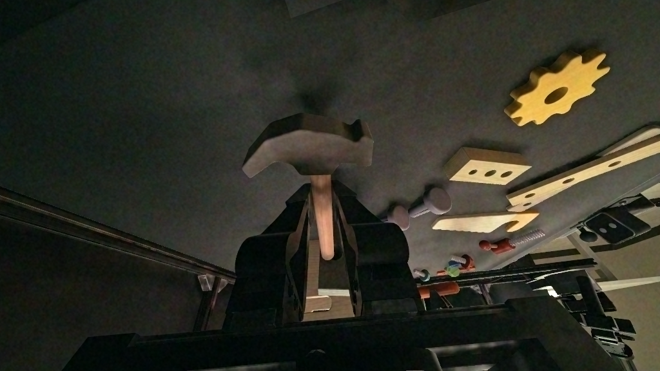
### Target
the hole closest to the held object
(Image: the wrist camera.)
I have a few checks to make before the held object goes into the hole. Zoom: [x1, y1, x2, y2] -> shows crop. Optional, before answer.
[280, 210, 380, 310]
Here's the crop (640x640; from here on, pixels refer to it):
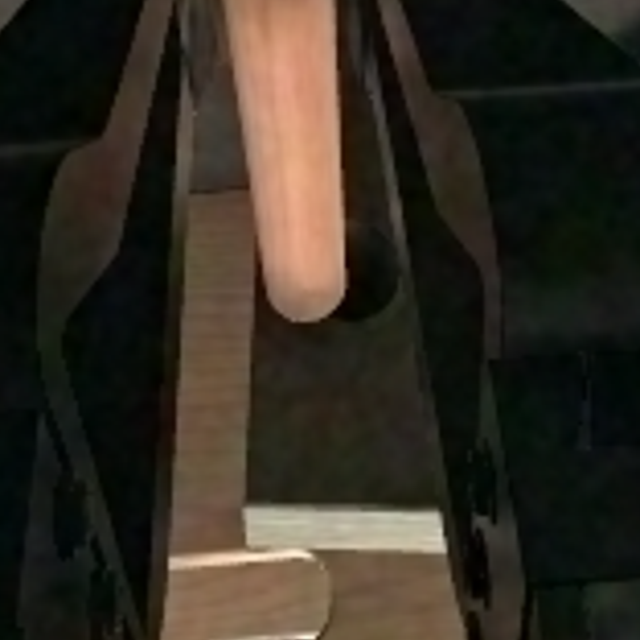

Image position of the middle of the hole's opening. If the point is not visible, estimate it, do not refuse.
(350, 269)

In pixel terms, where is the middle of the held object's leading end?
(305, 286)

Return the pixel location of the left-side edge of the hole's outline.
(300, 262)

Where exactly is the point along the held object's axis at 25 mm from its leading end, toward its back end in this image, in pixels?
(299, 215)

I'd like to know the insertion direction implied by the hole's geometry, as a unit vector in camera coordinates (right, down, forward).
[-0.04, 0.61, 0.80]

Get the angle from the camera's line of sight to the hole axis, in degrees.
19°

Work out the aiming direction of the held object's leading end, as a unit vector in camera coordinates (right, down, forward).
[0.03, 0.69, 0.72]

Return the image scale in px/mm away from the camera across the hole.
5.7

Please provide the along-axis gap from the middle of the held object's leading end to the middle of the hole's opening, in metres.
0.0030 m

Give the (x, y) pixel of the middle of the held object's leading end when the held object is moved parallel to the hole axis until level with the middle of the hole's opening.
(305, 291)

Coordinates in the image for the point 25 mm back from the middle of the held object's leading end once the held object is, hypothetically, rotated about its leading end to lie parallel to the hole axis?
(310, 233)

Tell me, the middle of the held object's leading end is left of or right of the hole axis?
left

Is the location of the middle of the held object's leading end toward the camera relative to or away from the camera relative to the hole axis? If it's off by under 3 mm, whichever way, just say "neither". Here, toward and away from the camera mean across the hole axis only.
toward

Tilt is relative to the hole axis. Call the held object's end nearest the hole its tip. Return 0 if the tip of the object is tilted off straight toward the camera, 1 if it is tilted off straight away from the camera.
0

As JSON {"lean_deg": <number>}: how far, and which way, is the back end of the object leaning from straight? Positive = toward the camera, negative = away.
{"lean_deg": -6}

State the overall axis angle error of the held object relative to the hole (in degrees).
8°
